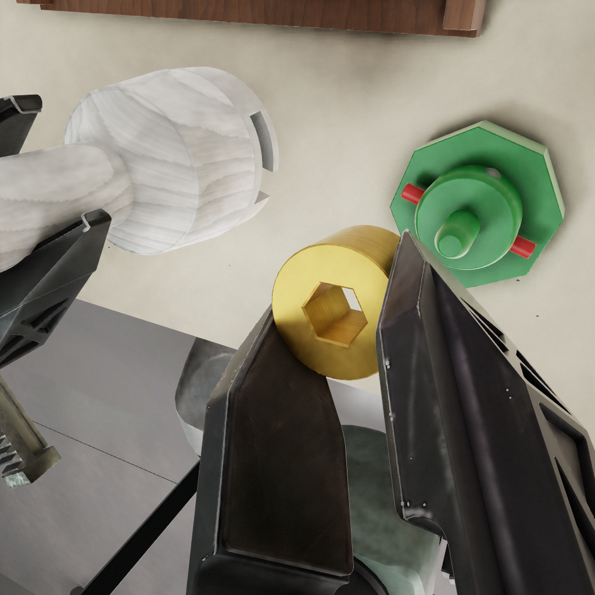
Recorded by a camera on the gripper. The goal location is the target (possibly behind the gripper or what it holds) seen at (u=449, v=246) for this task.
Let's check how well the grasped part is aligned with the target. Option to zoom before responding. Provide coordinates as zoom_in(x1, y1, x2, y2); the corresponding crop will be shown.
zoom_in(270, 110, 540, 380)
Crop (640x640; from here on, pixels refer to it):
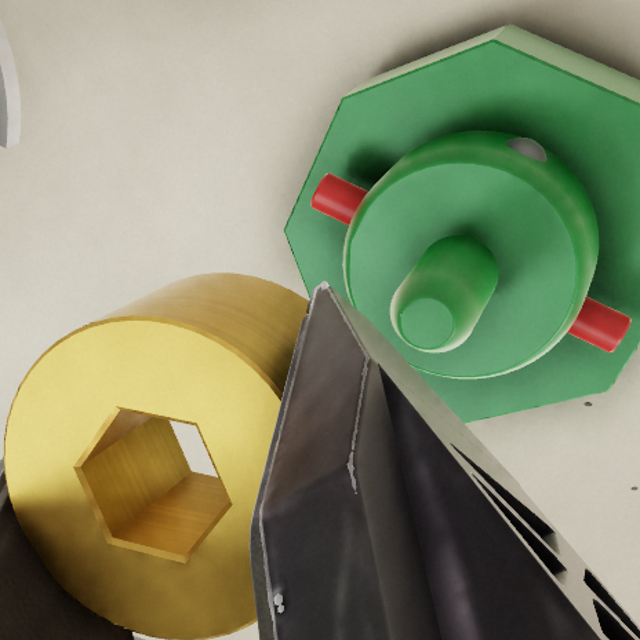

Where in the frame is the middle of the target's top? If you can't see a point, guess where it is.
[426, 323]

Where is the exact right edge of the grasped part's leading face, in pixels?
[379, 453]

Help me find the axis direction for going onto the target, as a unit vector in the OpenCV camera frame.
[0.44, -0.42, 0.80]

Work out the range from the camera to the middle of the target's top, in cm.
13.9 cm

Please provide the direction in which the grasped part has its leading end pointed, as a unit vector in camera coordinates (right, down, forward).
[0.46, -0.30, 0.83]

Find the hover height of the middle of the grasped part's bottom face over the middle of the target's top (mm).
33.3 mm

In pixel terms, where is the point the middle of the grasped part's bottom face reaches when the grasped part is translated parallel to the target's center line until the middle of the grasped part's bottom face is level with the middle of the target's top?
[335, 296]

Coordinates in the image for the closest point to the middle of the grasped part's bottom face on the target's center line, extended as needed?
[340, 457]

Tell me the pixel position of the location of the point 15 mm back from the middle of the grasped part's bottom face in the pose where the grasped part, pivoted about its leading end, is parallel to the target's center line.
[165, 498]

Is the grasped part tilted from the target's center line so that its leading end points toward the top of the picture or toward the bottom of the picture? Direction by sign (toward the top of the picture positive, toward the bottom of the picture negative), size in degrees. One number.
-6.7

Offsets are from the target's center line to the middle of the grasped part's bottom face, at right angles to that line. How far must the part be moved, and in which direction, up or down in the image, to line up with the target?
1.3 mm down

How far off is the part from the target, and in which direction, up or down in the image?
1.3 mm up

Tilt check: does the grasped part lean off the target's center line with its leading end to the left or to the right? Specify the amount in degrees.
Right, 1.7 degrees

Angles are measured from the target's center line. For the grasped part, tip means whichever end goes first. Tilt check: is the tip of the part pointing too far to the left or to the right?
right
